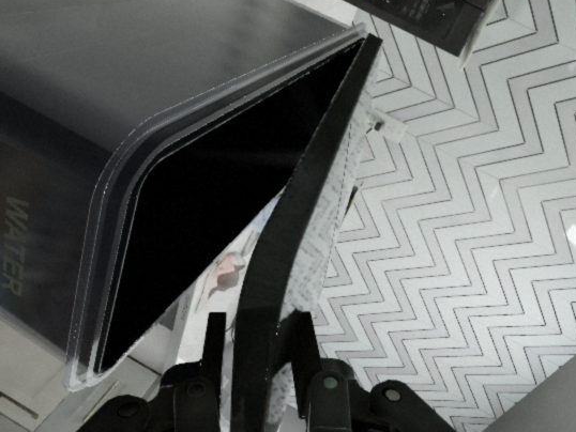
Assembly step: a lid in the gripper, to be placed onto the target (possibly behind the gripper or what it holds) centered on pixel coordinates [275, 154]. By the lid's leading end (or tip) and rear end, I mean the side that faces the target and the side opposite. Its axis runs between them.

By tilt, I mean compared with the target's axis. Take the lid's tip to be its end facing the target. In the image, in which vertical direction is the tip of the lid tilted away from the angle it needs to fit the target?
Down
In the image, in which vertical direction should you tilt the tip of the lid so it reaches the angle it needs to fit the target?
Up
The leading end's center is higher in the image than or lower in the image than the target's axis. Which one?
lower
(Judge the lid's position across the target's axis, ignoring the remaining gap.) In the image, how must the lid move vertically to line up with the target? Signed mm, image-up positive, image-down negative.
+6.1 mm
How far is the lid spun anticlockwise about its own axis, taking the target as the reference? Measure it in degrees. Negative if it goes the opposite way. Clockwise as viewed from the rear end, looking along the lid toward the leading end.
4
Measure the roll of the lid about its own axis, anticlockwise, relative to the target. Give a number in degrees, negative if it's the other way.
4
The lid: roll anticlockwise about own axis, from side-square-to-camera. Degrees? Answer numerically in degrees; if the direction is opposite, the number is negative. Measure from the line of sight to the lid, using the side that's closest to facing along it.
34
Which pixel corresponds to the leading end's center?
(321, 190)
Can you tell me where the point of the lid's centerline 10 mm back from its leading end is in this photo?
(337, 194)
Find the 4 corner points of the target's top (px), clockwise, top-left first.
(131, 156), (373, 27), (318, 154), (80, 408)
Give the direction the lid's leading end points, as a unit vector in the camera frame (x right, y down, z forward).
[-0.97, -0.22, 0.07]
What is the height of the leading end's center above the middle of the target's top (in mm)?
35.9
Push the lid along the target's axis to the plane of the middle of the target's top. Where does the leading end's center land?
(271, 163)
